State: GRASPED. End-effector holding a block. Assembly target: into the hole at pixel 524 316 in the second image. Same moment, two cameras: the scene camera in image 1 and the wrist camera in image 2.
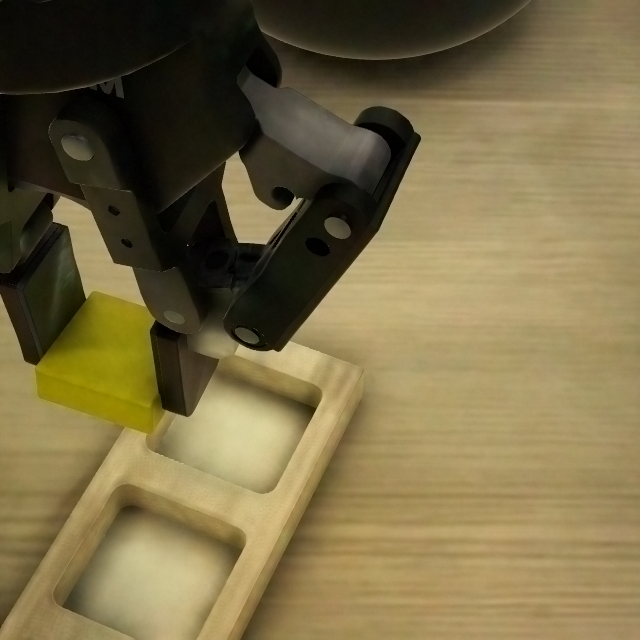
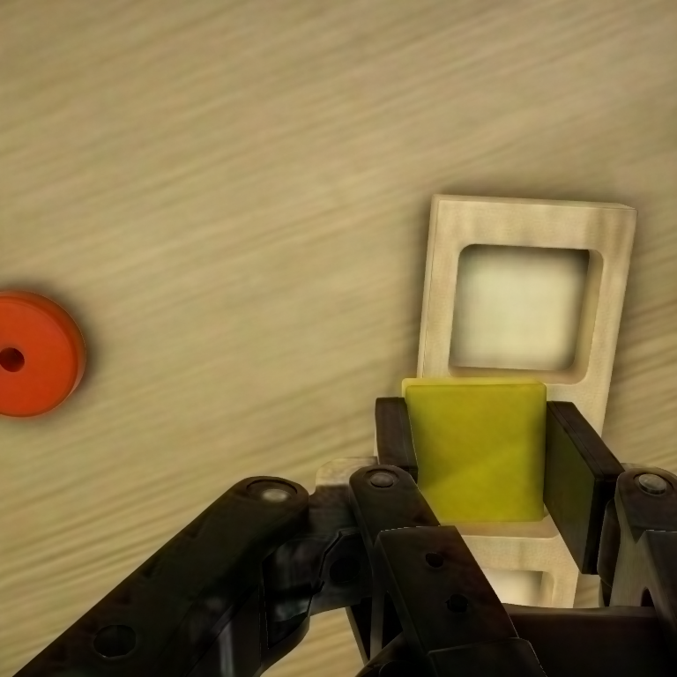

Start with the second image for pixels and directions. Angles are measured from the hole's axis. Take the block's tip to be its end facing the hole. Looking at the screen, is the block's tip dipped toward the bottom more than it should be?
Yes
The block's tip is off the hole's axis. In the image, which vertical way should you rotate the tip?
Up
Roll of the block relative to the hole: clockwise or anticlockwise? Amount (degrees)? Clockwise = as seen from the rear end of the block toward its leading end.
Anticlockwise, 3°
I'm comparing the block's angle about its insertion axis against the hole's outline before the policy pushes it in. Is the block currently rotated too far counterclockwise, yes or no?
Yes.
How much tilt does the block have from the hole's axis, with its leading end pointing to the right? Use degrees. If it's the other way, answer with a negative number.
0
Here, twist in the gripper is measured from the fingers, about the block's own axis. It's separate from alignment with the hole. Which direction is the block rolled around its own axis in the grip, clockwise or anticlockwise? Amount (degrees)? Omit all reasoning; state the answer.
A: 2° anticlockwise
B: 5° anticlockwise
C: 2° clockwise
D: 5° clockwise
A
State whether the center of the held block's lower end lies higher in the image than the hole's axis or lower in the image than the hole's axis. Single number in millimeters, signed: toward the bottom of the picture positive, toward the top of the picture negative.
21
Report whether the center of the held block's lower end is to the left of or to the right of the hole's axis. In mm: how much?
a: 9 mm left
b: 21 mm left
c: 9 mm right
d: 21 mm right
b
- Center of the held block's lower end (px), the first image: x=121, y=375
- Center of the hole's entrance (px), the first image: x=235, y=417
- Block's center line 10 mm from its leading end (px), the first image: x=120, y=347
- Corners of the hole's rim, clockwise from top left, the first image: x=203, y=343, x=327, y=389, x=269, y=498, x=139, y=446
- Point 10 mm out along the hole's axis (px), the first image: x=234, y=397
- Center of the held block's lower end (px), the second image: x=467, y=442
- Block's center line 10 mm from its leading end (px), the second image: x=475, y=454
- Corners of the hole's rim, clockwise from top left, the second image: x=459, y=243, x=606, y=250, x=584, y=385, x=446, y=379
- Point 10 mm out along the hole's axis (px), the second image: x=533, y=326
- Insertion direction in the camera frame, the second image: [0.00, -0.29, 0.96]
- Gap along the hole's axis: 37 mm
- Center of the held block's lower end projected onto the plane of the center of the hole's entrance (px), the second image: x=445, y=386
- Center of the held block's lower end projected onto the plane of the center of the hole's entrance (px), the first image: x=135, y=452
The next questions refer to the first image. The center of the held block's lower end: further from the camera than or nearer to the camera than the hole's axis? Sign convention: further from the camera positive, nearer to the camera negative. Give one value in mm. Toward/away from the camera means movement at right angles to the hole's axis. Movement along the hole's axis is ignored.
-8
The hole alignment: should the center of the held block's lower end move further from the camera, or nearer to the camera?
Further
